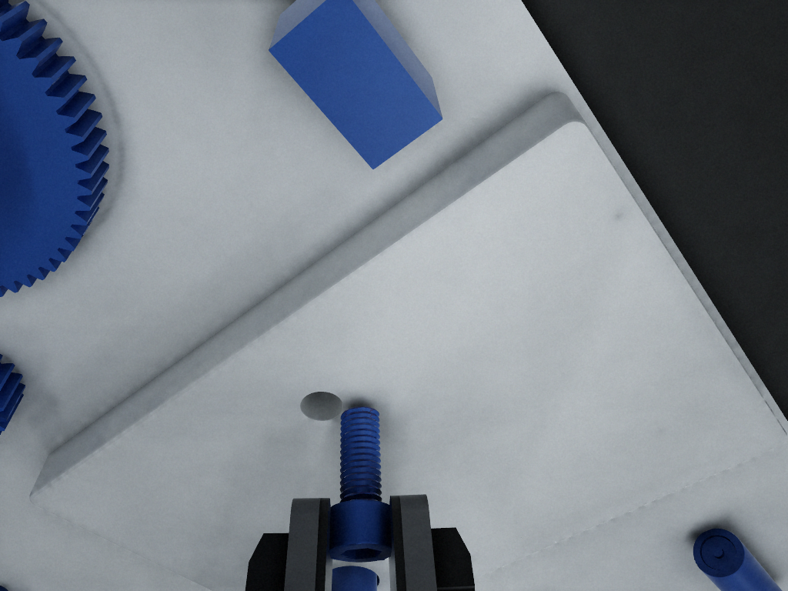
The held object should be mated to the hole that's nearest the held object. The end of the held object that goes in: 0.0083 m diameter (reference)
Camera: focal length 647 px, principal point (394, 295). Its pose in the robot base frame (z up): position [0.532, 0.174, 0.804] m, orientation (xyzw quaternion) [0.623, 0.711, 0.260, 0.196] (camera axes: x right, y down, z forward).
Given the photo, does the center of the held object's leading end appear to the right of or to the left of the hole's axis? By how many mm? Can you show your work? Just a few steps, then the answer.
Leading end at (360, 414), hole at (321, 406)
Gap along the axis ≈ 2.3 mm
Pushed straight in, it lands at (360, 405)
Its miss has a component of 38.3 px to the right
Scale that way ≈ 4.65 px/mm
Offset = 38.3 / 4.65 = 8.2 mm
So: 8.2 mm right

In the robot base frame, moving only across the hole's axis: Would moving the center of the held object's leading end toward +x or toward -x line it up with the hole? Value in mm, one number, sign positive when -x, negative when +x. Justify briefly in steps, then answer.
Move to the right ≈ -8.2 mm, along [-0.08, 1.00, 0.00]
Move away from the viewer ≈ 0.5 mm, along [1.00, 0.08, 0.00]
x: -8.2 × -0.08 + 0.5 × 1.0 = 1.2 mm
So: -1.2

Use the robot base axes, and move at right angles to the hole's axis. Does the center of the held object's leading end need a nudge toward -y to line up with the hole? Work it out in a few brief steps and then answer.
Move to the right ≈ -8.2 mm, along [-0.08, 1.00, 0.00]
Move away from the viewer ≈ 0.5 mm, along [1.00, 0.08, 0.00]
y: -8.2 × 1.0 + 0.5 × 0.08 = -8.2 mm
So: yes

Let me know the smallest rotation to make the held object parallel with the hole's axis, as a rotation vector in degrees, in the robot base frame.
[1, -16, 0]

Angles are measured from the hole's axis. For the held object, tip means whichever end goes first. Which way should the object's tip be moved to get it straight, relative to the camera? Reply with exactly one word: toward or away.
away

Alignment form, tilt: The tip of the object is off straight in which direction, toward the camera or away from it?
The tip is off straight by 16° toward the camera.

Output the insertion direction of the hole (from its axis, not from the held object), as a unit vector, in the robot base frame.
[0.00, 0.00, -1.00]

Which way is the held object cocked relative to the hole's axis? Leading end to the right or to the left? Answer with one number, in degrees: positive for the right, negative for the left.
0

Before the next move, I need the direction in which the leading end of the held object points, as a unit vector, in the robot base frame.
[-0.27, -0.02, -0.96]

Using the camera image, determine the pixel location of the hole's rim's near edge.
(321, 392)

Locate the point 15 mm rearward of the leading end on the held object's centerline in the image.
(359, 482)

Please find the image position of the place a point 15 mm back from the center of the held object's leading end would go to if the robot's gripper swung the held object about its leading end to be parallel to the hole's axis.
(360, 472)
